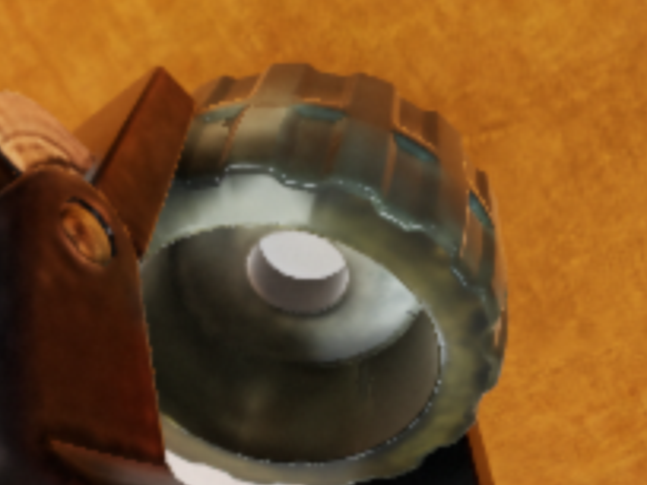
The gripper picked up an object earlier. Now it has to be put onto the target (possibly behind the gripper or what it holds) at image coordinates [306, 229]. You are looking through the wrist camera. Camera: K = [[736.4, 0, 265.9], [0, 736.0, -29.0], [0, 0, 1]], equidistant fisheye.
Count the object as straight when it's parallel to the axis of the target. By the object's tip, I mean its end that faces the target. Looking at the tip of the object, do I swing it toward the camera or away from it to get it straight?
Away
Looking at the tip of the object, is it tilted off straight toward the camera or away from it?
Toward
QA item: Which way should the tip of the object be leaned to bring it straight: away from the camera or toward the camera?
The tip should be leaned 4.0° away from the camera.
